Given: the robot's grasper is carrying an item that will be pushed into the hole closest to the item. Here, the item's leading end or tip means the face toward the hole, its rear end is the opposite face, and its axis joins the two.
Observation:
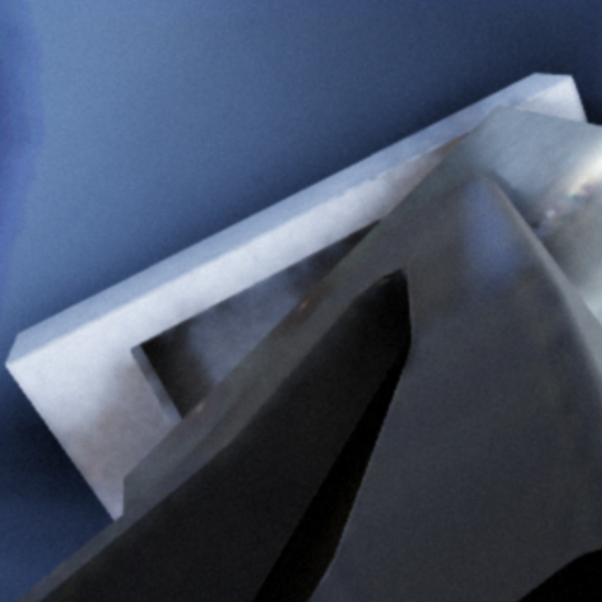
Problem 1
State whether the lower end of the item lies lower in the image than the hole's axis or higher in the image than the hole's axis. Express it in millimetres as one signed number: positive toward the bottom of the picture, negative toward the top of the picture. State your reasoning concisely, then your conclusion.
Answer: Leading end at [364, 341], hole at [351, 306]
Gap along the axis ≈ 26.4 mm
Pushed straight in, it lands at [322, 284]
Its miss has a component of 24.1 px toward the top of the picture
Scale that way ≈ 6.16 px/mm
Offset = 24.1 / 6.16 = 3.9 mm
So: -3.9

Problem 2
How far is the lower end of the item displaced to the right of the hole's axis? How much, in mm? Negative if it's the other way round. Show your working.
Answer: Leading end at [364, 341], hole at [351, 306]
Gap along the axis ≈ 26.4 mm
Pushed straight in, it lands at [322, 284]
Its miss has a component of 28.7 px to the left
Scale that way ≈ 6.34 px/mm
Offset = 28.7 / 6.34 = 4.5 mm
So: -4.5

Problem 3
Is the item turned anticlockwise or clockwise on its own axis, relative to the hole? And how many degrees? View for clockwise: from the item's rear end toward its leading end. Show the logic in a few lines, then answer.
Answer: Across its leading end, its midline runs from [183, 523] to [542, 162]
Matched to the hole, that would run from [129, 468] to [577, 225]
So it's rolled about 18° anticlockwise
So: 18 degrees anticlockwise

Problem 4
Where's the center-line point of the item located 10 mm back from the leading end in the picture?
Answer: [386, 371]

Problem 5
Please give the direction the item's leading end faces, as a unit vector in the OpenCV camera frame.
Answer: [-0.31, -0.26, 0.92]

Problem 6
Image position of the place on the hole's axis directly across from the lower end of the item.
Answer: [399, 366]

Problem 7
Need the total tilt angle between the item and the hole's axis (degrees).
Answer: 1
